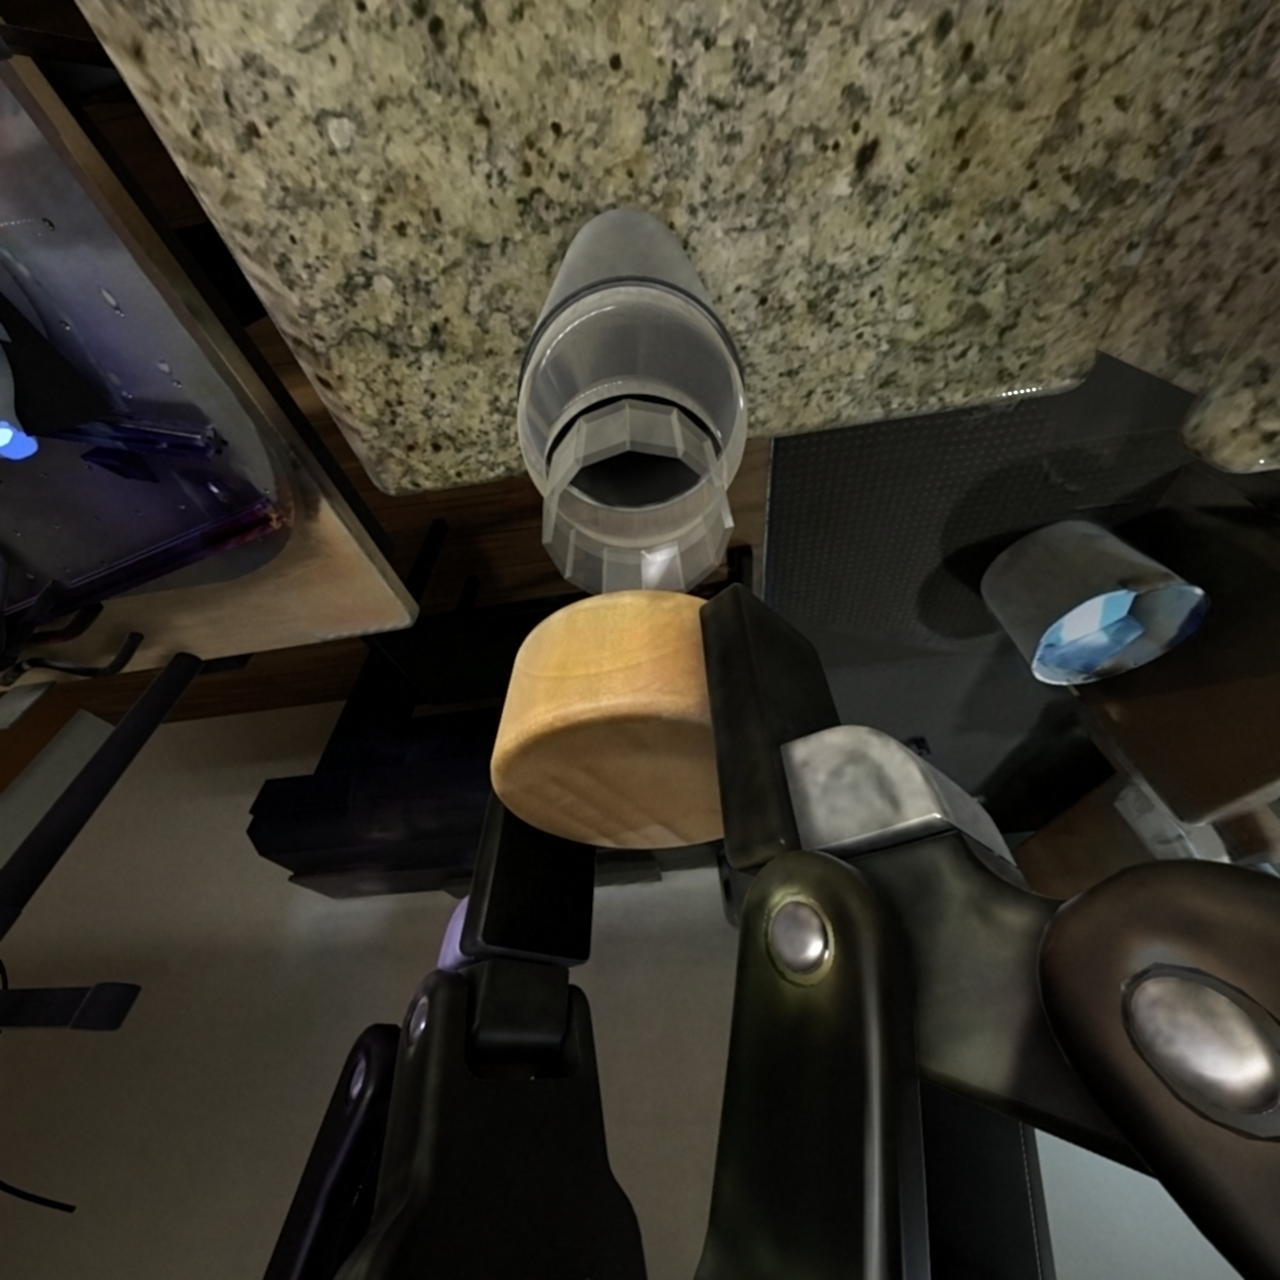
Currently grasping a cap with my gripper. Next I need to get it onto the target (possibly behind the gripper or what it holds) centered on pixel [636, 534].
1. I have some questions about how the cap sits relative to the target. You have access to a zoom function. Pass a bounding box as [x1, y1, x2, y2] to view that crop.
[360, 350, 900, 890]
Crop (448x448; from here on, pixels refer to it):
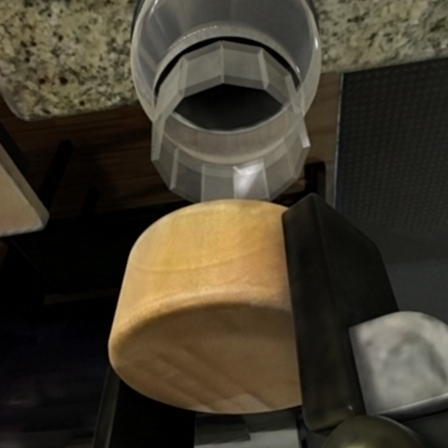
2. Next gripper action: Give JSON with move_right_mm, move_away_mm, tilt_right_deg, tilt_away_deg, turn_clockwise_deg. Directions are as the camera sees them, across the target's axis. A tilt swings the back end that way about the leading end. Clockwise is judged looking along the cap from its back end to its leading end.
{"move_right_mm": 0.1, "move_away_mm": -12.0, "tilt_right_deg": 1, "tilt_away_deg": 1, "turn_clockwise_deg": 0}
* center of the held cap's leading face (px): (234, 277)
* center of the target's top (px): (229, 153)
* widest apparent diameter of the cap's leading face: 212 px
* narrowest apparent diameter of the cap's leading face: 134 px
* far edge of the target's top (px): (232, 211)
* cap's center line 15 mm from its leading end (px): (235, 333)
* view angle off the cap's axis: 52 degrees
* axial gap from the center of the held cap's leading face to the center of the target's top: 33.1 mm
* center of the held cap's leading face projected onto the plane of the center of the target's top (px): (230, 187)
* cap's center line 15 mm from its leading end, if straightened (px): (237, 334)
